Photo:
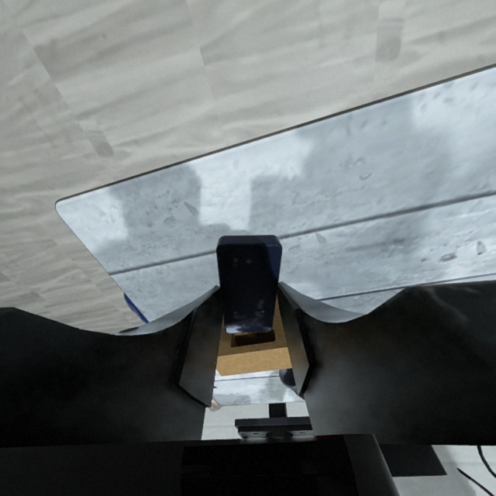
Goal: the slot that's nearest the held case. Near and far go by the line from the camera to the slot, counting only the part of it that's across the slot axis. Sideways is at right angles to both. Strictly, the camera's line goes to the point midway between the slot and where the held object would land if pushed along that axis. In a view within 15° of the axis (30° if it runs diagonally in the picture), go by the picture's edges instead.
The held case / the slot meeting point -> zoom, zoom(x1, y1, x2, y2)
zoom(190, 200, 350, 360)
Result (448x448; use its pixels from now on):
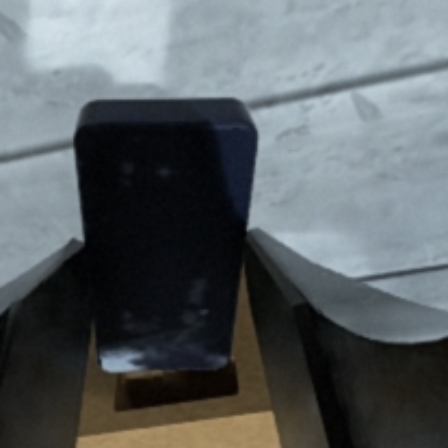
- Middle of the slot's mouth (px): (174, 383)
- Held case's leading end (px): (163, 353)
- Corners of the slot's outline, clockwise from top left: (117, 372), (234, 354), (239, 394), (113, 412)
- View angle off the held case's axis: 35°
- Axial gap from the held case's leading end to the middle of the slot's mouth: 15.5 mm
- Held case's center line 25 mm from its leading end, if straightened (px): (140, 300)
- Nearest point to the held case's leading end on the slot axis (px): (162, 354)
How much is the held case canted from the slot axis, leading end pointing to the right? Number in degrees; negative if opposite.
-14
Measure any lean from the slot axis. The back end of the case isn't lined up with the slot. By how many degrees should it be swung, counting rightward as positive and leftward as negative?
-14°
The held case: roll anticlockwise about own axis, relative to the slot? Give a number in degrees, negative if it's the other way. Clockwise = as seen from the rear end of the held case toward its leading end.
3
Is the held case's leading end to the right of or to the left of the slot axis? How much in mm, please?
Right, 0.3 mm
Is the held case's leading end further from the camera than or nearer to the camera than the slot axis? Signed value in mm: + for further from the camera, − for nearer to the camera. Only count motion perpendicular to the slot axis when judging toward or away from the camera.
0.1
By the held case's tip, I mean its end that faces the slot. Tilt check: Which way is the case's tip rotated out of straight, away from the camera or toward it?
The tip is rotated 6° away from the camera.
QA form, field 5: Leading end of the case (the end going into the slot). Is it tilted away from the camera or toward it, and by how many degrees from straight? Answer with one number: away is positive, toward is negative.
6°
